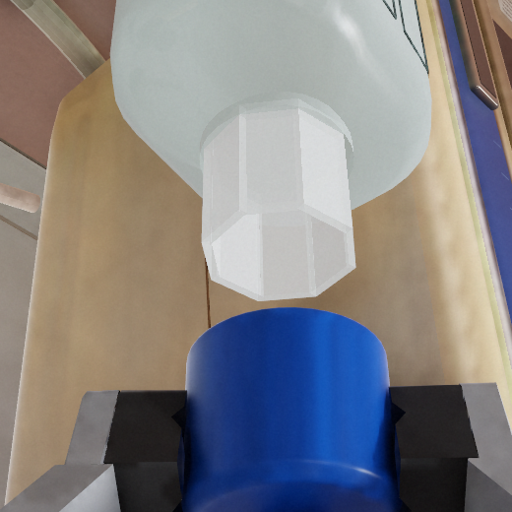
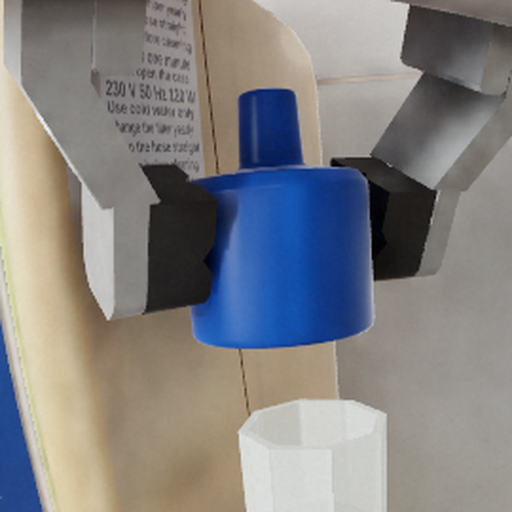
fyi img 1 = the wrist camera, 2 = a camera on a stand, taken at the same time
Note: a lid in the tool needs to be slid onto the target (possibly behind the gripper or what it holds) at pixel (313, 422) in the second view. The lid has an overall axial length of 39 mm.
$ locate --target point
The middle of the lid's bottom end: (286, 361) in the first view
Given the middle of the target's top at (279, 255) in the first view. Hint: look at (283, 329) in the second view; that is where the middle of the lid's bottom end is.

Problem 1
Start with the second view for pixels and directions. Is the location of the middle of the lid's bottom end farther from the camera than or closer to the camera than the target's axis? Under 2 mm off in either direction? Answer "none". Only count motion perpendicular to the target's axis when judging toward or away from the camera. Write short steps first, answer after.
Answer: The second view: leading end at (283, 329), target at (313, 422)
The first view: leading end at (286, 361), target at (279, 255)
Let g be the gap along the axis, d the offset away from the second view's camera, and s the offset to the right in the second view
s ≈ -3.9 mm
In the second view it looks 15.1 mm out along the axis: 0.94 g + 0.35 d + 0.01 s = 15.1
In the first view it looks 0.4 mm across the axis (right is positive): -0.46 d - 0.89 s = 0.4
Solving: g = 13.6 mm, d = 6.7 mm
Answer: farther
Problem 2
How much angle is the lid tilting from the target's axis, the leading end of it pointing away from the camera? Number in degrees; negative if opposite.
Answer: -1
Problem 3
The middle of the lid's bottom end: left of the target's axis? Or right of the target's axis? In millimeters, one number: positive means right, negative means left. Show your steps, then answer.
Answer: Leading end at (283, 329), target at (313, 422)
Gap along the axis ≈ 13.7 mm
Pushed straight on, it lands at (289, 409)
Its miss has a component of 23.8 px left
Scale that way ≈ 6.18 px/mm
Offset = 23.8 / 6.18 = 3.9 mm
Answer: -3.9
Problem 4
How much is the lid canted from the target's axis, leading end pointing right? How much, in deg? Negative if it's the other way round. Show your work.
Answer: Leading end at (283, 329)
30 mm back along its center line: (270, 141)
If it were straight, that would be at (271, 141)
The difference has a component of 1.9 px left
At about 6.58 px/mm, that's 1.9 / 6.58 = 0.3 mm
Its back end leans asin(0.3 / 30) = 1° that way, so its leading end points right
Answer: 1
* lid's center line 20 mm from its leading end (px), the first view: (290, 489)
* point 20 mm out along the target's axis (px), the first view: (283, 369)
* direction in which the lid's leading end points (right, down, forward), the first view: [0.02, -0.79, 0.62]
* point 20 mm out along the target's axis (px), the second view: (306, 296)
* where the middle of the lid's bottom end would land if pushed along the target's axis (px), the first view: (283, 286)
